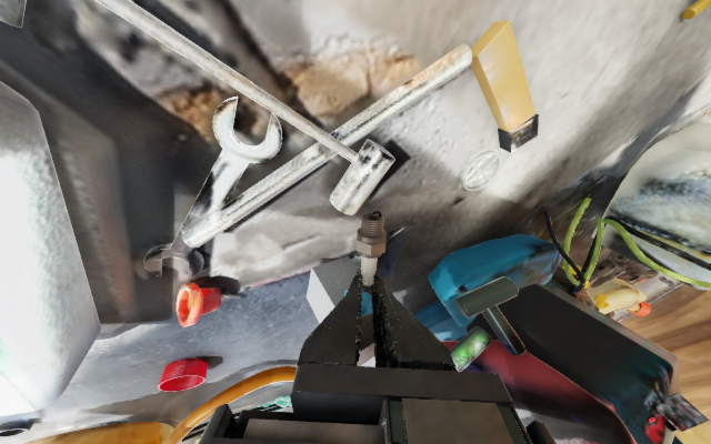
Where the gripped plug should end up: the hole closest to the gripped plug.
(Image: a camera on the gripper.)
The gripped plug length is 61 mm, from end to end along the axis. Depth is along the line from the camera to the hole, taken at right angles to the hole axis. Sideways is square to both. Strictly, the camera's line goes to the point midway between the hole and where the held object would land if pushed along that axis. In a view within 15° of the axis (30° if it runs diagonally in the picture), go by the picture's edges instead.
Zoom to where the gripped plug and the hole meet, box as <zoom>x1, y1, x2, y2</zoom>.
<zoom>290, 200, 450, 360</zoom>
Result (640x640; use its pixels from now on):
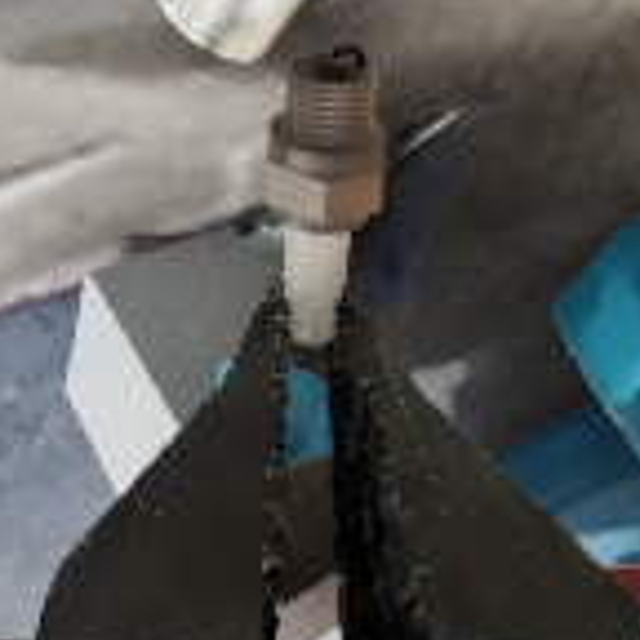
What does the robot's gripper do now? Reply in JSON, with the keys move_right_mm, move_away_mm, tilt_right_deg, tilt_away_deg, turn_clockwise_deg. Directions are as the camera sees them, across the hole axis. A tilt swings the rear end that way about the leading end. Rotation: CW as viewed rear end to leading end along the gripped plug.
{"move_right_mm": -2.0, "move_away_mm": 4.3, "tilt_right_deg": 15, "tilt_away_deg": -9, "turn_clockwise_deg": 0}
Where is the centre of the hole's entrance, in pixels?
(274, 407)
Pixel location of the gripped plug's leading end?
(306, 360)
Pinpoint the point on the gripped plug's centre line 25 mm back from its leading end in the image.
(317, 244)
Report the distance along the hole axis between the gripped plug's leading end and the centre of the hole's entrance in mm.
23 mm
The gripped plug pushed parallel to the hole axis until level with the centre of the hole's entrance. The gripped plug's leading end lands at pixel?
(276, 429)
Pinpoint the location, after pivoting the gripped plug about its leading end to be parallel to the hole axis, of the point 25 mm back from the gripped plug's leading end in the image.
(346, 270)
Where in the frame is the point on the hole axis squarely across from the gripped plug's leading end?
(304, 339)
